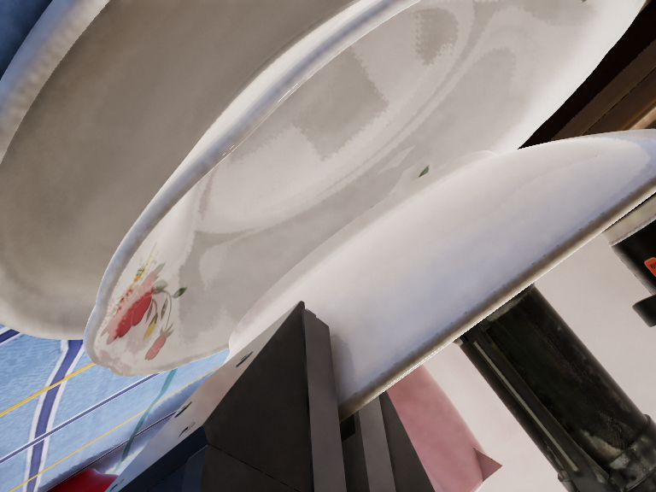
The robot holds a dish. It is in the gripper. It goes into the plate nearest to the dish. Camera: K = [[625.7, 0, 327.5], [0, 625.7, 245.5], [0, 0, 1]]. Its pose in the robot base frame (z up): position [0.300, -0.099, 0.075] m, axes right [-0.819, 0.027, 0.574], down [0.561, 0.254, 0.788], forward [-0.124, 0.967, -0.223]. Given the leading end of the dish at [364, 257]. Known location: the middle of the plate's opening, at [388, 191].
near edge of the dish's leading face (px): [334, 233]
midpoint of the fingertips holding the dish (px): [285, 380]
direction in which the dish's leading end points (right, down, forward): [-0.57, -0.79, 0.22]
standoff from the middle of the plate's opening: 9.6 mm
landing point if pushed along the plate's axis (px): [345, 231]
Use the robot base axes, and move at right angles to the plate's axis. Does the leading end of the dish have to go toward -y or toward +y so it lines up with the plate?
-y
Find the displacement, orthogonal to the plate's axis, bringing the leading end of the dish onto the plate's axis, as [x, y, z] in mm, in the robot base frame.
[-15.0, -10.8, 0.0]
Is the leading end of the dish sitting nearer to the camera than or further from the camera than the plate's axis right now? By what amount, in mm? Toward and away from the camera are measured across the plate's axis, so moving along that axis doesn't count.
further, 7.5 mm
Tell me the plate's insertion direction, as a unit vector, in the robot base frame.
[0.00, 0.00, -1.00]
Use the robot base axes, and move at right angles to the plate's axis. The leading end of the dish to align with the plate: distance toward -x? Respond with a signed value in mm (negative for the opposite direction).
15.0
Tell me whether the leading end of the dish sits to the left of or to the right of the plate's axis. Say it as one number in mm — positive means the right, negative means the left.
-16.9
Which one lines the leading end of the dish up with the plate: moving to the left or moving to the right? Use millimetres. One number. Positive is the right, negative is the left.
16.9
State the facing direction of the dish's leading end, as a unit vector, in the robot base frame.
[0.00, 0.00, -1.00]
